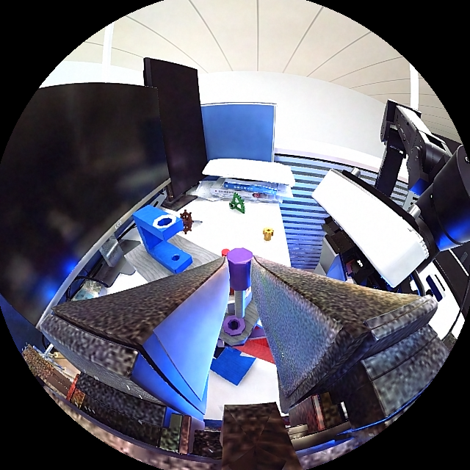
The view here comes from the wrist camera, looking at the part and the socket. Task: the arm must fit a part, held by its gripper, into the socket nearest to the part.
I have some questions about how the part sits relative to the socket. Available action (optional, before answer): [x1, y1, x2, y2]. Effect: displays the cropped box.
[190, 270, 290, 370]
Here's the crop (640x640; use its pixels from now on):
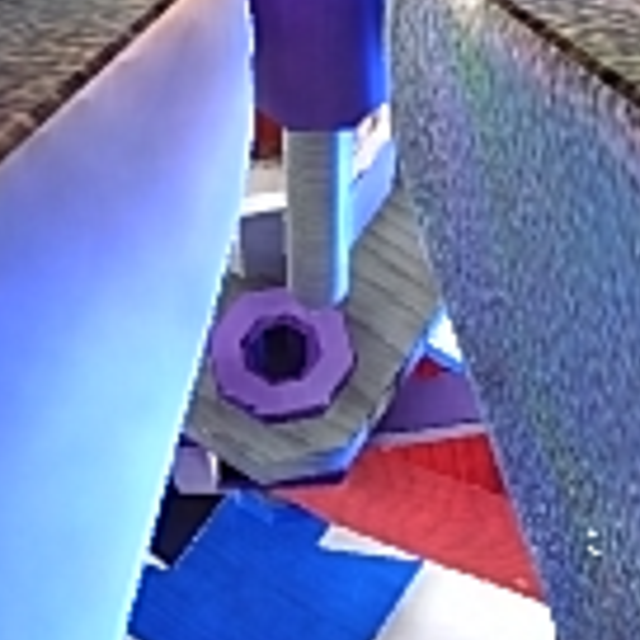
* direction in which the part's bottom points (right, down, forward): [0.02, 0.84, 0.54]
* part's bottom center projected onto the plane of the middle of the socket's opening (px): [315, 328]

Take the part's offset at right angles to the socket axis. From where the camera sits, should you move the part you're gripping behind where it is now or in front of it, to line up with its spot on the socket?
In front

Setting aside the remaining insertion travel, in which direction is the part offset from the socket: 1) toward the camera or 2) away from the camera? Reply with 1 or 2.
2
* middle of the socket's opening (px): [281, 348]

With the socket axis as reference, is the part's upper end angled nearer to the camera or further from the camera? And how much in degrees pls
5° further

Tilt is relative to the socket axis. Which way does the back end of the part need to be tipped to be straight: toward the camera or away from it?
The back end needs to be tipped toward the camera.
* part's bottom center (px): [316, 298]
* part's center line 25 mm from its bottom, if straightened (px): [320, 199]
